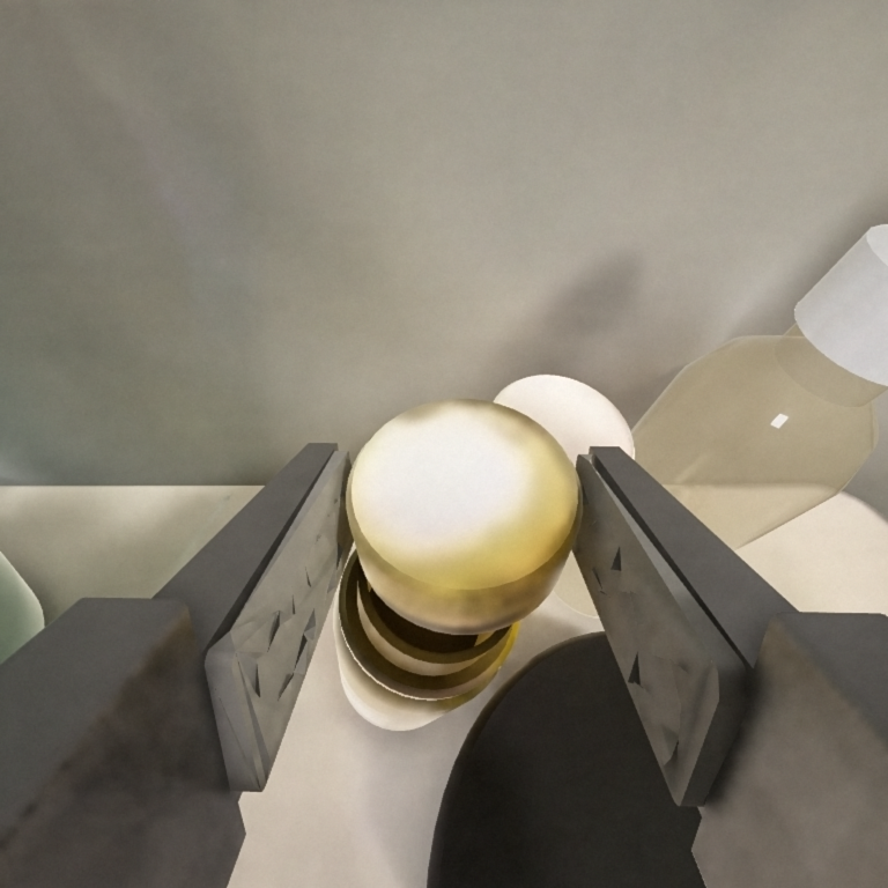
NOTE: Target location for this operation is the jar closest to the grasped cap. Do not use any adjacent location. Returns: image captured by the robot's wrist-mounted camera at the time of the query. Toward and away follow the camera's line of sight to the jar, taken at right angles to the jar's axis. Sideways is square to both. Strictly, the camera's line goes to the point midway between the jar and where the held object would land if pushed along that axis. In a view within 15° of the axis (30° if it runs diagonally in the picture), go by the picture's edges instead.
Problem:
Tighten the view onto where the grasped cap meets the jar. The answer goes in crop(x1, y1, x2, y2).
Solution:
crop(250, 420, 610, 780)
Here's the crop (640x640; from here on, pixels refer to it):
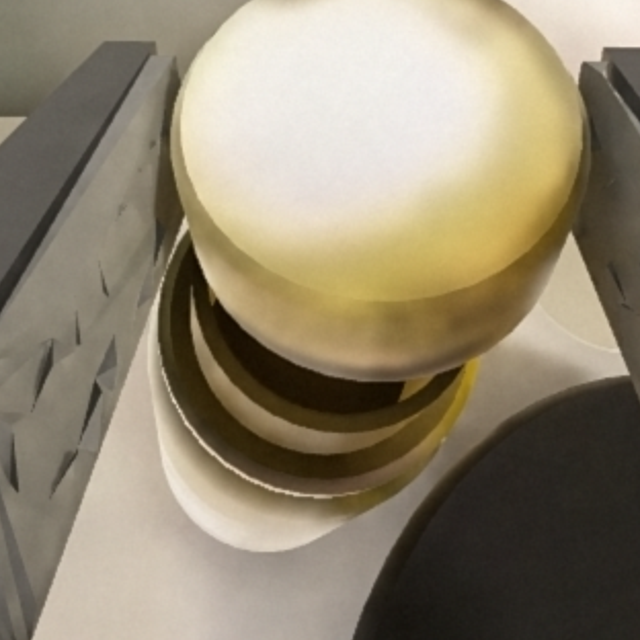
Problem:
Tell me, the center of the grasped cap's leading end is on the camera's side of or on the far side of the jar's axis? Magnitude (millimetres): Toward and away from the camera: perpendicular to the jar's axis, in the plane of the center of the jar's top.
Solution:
5.4 mm to the far side
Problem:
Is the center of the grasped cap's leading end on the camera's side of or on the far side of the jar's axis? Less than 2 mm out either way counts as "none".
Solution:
far side
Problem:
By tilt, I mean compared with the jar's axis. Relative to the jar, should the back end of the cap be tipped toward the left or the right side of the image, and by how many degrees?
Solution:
Toward the right side, 10 degrees
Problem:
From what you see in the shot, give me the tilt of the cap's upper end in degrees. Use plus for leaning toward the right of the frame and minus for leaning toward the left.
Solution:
-10°
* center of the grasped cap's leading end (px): (375, 197)
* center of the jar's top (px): (340, 272)
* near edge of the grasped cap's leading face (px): (296, 369)
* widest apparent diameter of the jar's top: 299 px
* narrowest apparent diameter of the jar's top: 283 px
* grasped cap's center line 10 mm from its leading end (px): (378, 137)
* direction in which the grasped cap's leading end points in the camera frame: [0.00, 0.62, 0.79]
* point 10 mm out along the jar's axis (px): (360, 230)
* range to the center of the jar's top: 7.5 cm
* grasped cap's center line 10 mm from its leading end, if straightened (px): (399, 144)
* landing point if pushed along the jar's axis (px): (364, 221)
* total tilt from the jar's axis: 10°
